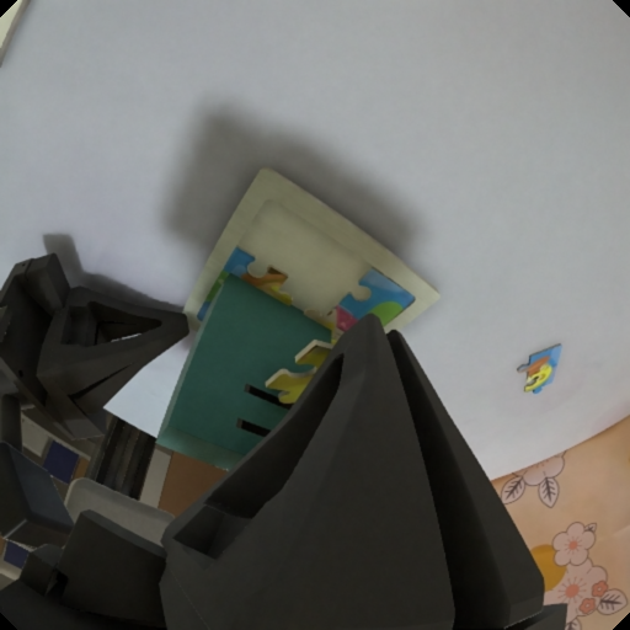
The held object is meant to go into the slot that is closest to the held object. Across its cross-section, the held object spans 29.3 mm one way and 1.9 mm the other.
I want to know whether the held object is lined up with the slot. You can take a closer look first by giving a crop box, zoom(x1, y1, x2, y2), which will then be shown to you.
zoom(220, 310, 360, 450)
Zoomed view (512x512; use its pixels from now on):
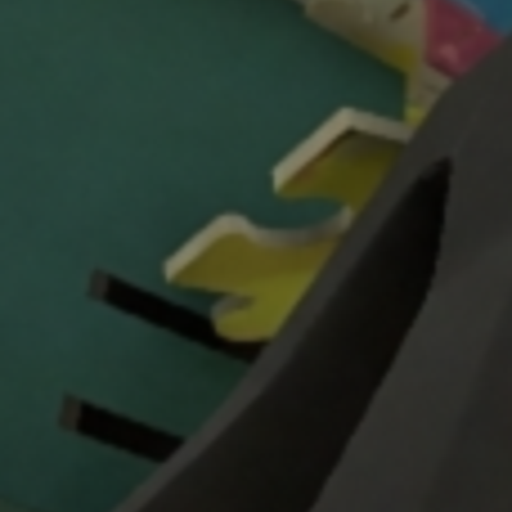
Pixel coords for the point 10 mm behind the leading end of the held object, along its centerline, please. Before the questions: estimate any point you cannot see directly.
x=285, y=294
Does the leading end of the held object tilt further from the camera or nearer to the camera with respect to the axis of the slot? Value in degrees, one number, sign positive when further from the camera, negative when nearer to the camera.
-1
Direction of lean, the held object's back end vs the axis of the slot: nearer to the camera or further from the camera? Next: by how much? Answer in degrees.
1° further
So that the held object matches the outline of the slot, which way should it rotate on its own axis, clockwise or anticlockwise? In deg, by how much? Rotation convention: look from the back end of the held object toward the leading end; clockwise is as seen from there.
16° clockwise
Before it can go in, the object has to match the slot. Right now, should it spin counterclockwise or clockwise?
clockwise
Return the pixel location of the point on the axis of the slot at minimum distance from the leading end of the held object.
x=235, y=337
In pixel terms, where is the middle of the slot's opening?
x=229, y=341
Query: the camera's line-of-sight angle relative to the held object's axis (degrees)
41
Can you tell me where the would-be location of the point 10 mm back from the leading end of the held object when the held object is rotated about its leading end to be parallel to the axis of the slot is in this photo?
x=285, y=295
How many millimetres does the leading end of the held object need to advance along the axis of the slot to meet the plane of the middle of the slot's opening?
1.2 mm
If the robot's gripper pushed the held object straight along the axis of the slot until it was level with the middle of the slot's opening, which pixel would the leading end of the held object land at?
x=228, y=335
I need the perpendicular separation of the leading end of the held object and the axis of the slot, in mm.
0.7
